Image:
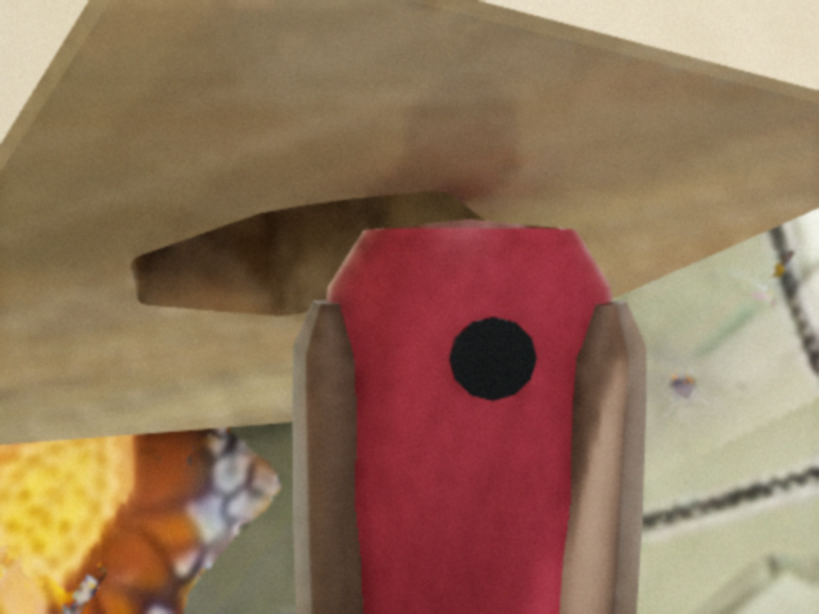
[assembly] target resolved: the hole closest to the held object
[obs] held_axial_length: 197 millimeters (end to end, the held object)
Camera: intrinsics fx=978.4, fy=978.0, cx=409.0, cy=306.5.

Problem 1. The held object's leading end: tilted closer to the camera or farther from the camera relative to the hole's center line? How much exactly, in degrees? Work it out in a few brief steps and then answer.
If it were straight, the held object would be seen about 71° from end-on
It's seen about 88° from end-on
Its tail end leans 88 - 71 = 17° farther from the camera, so its leading end points closer to the camera
So: 17 degrees closer

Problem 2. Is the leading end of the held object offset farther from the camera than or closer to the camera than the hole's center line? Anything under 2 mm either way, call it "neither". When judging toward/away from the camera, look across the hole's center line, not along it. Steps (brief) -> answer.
Leading end at (469, 219), hole at (311, 263)
Gap along the axis ≈ 3.8 mm
Pushed straight in, it lands at (460, 178)
Its miss has a component of 53.9 px closer to the camera
Scale that way ≈ 3.66 px/mm
Offset = 53.9 / 3.66 = 14.7 mm
So: closer

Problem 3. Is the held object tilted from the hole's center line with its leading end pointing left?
no
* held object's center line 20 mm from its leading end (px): (466, 453)
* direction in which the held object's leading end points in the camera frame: [0.01, -1.00, -0.05]
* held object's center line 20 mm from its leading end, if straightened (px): (522, 451)
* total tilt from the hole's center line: 21 degrees
